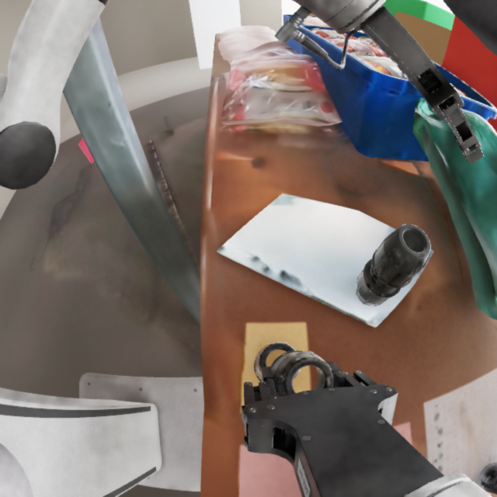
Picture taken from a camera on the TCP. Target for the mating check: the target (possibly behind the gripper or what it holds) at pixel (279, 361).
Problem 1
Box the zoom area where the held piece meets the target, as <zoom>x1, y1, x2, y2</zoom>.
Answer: <zoom>220, 310, 350, 440</zoom>
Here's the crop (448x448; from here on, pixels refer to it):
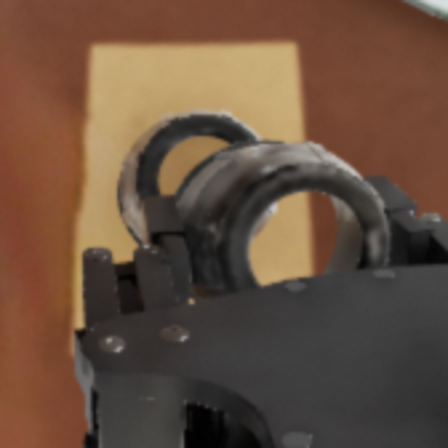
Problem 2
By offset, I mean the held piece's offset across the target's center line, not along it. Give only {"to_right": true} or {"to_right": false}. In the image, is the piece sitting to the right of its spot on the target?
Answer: {"to_right": true}
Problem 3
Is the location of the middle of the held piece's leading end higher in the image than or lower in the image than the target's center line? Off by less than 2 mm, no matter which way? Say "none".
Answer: lower
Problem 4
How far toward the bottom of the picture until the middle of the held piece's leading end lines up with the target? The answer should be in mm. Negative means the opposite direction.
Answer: -15.0
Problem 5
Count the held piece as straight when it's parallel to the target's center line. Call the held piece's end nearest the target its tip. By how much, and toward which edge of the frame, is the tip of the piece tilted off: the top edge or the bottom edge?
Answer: 7° toward the top edge
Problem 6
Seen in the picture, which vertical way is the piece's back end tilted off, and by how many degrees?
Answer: Down, 7°
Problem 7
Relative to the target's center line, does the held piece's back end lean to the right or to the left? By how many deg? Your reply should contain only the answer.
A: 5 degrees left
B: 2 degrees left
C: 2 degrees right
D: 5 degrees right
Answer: D
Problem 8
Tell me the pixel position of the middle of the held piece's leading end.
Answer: (259,232)
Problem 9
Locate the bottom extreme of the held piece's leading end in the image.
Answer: (259,322)
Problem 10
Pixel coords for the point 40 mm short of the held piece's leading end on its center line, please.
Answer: (301,246)
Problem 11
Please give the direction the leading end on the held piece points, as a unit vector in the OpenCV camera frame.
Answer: [-0.03, 0.43, 0.90]
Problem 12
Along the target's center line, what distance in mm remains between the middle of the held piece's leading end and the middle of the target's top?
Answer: Unclear from nearly end-on: about 3 to 26 mm. A look from the side would settle it.
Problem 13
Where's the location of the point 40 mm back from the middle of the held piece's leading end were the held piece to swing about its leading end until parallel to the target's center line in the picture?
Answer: (284,225)
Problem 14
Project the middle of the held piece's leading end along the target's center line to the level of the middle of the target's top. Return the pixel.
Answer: (256,232)
